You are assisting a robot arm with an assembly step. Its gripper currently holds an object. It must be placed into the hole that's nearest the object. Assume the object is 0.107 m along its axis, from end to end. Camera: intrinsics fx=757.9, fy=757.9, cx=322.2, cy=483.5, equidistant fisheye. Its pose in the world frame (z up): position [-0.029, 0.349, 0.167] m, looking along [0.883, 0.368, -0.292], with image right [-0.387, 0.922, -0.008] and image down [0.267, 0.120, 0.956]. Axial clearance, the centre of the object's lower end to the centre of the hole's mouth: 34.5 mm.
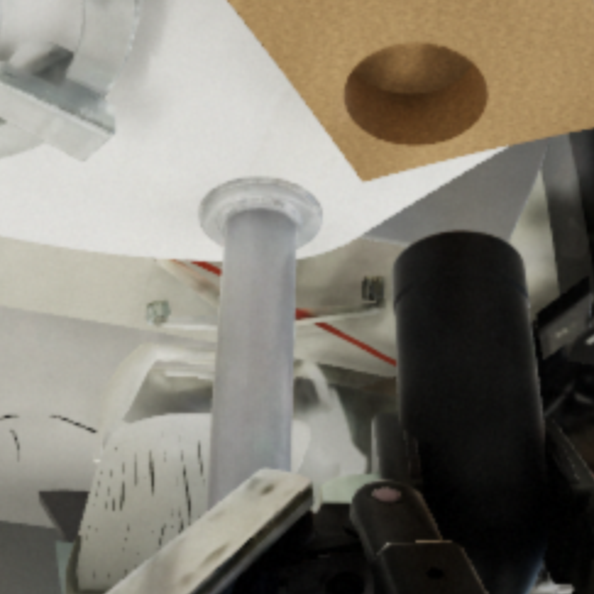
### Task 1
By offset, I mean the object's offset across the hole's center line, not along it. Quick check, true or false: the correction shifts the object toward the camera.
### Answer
True

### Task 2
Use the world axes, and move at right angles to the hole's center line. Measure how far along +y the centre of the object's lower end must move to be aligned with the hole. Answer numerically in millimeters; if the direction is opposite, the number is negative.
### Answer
-18

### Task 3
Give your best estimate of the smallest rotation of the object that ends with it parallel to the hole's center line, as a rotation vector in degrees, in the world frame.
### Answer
[0, 0, 0]

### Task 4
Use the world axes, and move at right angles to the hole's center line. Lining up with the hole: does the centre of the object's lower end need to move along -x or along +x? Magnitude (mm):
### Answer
16 mm -x

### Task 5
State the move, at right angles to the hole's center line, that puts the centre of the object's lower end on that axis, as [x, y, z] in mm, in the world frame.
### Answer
[-16.3, -18.0, 0.0]

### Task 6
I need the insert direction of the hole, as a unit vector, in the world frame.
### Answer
[0.00, 0.00, -1.00]

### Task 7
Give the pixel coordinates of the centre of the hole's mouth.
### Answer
(416, 97)

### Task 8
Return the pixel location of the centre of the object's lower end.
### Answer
(457, 265)

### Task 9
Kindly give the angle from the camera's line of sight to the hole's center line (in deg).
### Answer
44.0

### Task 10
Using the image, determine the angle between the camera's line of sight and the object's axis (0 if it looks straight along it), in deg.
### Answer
57.0

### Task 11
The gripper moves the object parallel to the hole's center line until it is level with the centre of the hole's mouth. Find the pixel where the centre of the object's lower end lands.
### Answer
(446, 158)

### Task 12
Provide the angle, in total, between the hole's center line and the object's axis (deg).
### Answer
0.4
